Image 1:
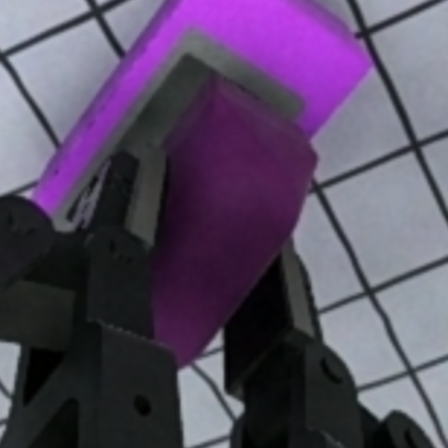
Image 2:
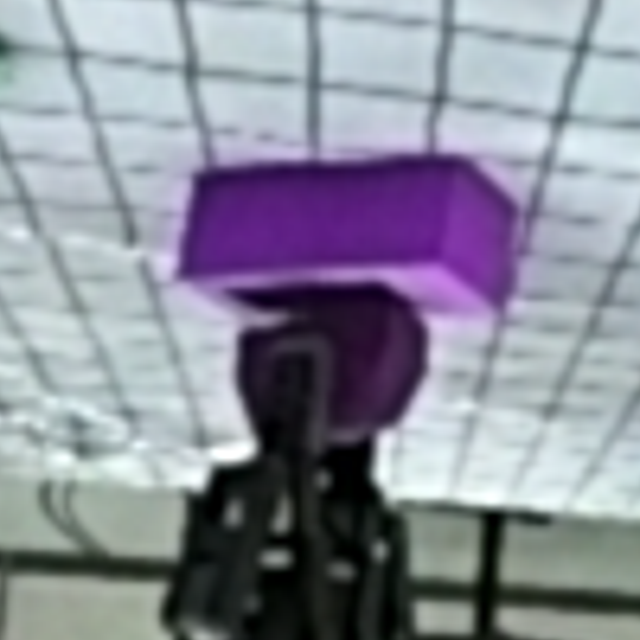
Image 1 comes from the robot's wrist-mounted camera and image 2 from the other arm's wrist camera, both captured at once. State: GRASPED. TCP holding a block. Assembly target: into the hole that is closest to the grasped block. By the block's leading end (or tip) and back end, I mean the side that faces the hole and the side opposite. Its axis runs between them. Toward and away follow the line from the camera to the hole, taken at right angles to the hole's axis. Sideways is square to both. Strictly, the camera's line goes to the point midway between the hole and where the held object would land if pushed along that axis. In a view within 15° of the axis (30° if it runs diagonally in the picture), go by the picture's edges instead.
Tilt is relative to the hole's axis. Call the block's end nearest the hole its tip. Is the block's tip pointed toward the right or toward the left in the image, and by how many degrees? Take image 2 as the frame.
Toward the left, 6°
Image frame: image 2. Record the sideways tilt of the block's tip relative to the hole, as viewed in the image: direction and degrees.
Left, 6°
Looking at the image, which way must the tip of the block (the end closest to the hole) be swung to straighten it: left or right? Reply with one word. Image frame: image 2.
right
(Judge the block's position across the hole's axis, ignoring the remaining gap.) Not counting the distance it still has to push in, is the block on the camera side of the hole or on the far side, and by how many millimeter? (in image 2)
On the far side, 5 mm.
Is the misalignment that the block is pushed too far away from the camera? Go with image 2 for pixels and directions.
Yes
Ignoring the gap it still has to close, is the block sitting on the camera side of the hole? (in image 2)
No
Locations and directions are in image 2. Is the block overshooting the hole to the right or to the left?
right
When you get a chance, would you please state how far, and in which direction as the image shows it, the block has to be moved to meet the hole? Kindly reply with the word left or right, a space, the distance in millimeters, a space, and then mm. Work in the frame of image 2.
left 6 mm
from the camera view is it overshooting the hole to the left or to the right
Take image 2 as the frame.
to the right
